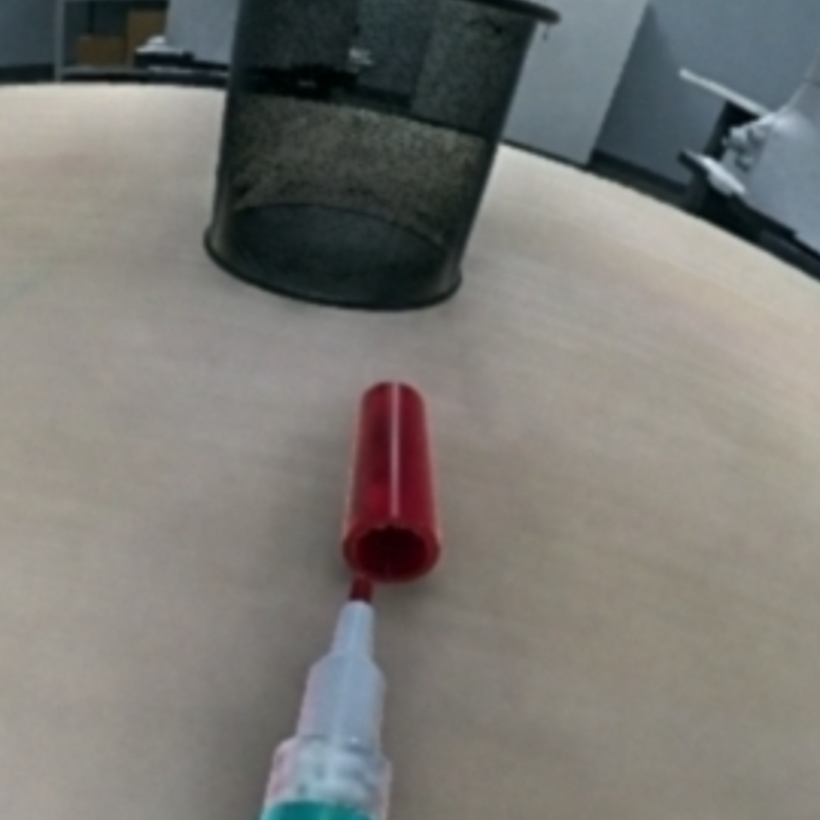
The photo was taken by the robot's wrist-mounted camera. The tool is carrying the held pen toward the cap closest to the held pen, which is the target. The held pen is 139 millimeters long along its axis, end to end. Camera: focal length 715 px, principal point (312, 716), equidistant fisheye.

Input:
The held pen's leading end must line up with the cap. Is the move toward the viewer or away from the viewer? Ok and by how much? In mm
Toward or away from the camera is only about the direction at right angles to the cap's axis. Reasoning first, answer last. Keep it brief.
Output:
Leading end at (363, 579), cap at (391, 552)
Gap along the axis ≈ 6.8 mm
Pushed straight in, it lands at (364, 549)
Its miss has a component of 2.7 px toward the viewer
Scale that way ≈ 4.07 px/mm
Offset = 2.7 / 4.07 = 0.7 mm
=> 0.7 mm away
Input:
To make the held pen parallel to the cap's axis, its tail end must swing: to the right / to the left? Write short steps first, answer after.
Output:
Leading end at (363, 579)
30 mm back along its center line: (337, 737)
If it were straight, that would be at (355, 741)
The difference has a component of 17.4 px to the left
At about 7.2 px/mm, that's 17.4 / 7.2 = 2.4 mm
Its tail end leans asin(2.4 / 30) = 5° that way, so its leading end points to the right
=> Right
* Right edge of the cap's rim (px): (427, 554)
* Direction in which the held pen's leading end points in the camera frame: [0.16, -0.84, 0.52]
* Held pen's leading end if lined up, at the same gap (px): (390, 582)
